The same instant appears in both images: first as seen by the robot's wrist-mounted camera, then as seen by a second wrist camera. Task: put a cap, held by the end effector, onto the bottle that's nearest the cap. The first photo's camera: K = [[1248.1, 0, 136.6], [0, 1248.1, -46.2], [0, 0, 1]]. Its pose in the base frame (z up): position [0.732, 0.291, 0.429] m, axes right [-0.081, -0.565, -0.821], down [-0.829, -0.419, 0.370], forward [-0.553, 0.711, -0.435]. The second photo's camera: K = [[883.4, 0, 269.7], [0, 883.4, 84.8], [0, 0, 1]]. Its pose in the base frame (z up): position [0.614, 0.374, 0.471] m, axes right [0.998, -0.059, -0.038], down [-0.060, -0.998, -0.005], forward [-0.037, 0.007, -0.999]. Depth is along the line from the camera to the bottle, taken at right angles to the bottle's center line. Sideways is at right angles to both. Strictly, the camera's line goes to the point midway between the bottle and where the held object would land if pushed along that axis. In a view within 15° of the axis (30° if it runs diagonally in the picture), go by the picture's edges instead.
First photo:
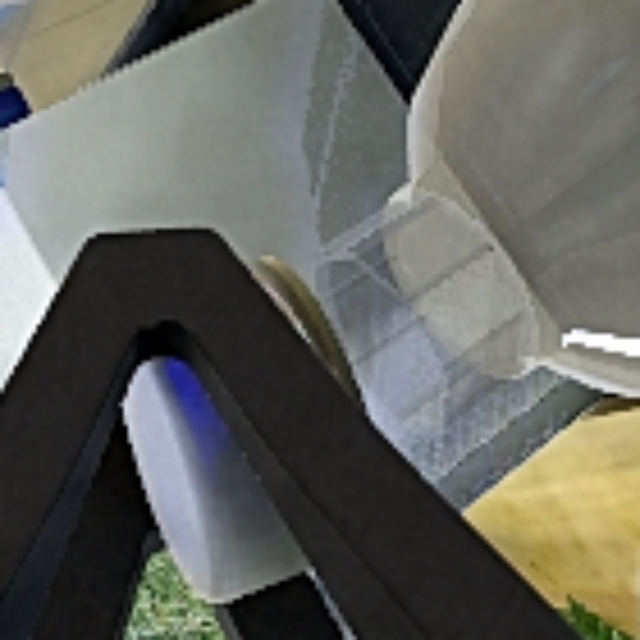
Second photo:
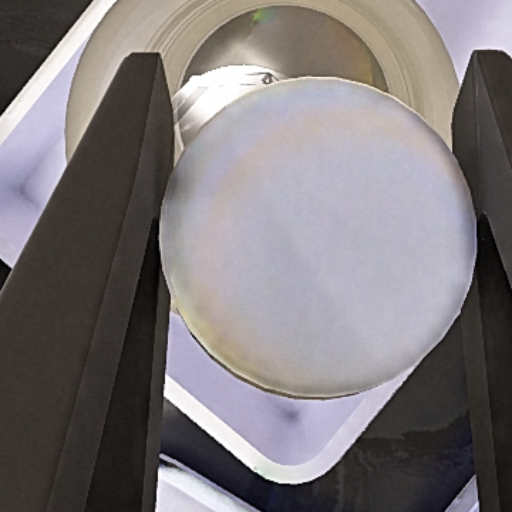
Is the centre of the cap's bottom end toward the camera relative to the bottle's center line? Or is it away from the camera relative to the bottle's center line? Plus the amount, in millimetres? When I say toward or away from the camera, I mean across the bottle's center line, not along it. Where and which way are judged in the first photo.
toward, 12.2 mm

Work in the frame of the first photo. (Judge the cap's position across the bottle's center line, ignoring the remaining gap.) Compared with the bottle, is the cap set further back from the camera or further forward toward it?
Further forward

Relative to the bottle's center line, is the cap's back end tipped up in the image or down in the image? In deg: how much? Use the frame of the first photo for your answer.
up, 14 degrees

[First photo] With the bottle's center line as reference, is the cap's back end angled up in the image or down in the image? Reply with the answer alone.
up

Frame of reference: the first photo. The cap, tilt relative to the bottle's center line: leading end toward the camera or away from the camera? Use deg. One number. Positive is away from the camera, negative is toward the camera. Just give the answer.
-5

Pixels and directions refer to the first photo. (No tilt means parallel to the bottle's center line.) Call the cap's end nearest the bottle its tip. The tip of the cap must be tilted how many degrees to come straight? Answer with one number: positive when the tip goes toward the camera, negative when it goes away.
-5°

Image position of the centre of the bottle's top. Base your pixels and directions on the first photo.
(374, 339)

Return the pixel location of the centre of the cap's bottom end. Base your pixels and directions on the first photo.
(313, 404)

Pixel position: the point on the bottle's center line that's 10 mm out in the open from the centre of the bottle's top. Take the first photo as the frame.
(312, 380)

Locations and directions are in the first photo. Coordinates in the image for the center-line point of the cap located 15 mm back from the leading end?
(186, 449)

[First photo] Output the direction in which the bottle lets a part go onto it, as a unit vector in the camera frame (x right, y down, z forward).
[0.82, -0.37, 0.43]

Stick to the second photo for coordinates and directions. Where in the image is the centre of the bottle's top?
(234, 165)

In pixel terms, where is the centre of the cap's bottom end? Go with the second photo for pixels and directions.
(312, 244)

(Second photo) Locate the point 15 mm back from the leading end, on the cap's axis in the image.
(317, 230)

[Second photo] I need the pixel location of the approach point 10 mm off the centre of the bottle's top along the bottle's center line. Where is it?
(228, 172)

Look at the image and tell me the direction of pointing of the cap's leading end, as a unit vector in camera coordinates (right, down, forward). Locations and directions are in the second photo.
[0.02, 0.26, 0.97]

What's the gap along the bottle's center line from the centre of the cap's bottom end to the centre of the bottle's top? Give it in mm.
16.7 mm

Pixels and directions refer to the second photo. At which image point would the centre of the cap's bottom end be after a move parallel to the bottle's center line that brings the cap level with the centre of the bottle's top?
(311, 221)

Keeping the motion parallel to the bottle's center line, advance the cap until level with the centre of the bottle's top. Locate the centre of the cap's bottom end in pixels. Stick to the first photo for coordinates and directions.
(423, 328)

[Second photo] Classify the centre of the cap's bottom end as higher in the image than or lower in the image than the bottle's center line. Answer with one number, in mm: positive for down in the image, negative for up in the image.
7.3

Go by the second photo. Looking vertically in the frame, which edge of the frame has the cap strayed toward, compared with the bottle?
The bottom edge
